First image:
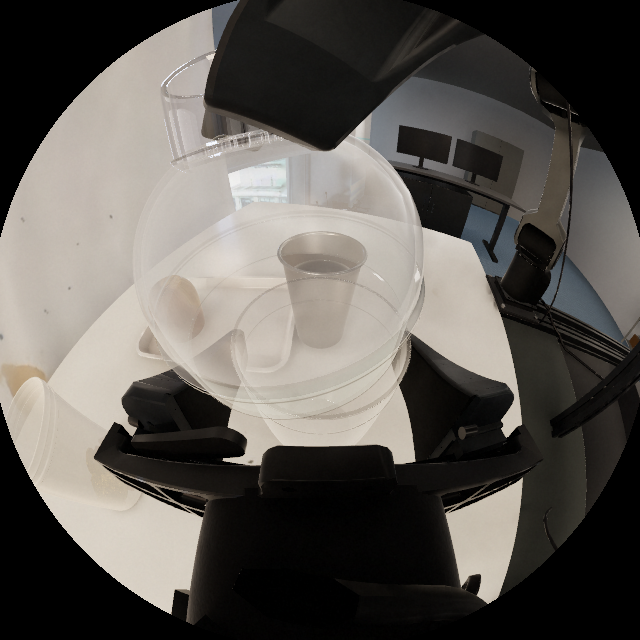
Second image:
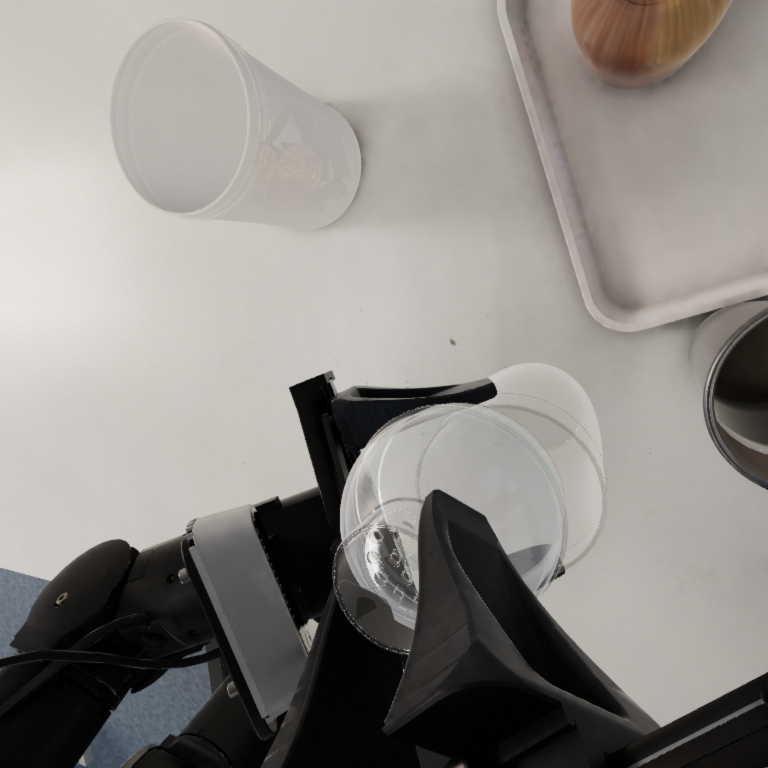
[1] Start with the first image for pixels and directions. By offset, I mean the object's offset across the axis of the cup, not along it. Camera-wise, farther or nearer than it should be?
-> Nearer
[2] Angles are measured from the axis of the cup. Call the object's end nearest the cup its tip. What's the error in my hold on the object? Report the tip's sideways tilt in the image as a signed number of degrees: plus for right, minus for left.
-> 5°
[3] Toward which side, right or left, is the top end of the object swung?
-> left
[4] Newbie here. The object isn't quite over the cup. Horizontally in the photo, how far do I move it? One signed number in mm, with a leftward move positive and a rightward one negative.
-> -12.7 mm
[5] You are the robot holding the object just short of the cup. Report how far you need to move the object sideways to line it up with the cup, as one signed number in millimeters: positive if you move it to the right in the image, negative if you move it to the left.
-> +12.7 mm
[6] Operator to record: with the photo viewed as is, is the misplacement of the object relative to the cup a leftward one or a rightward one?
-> Leftward
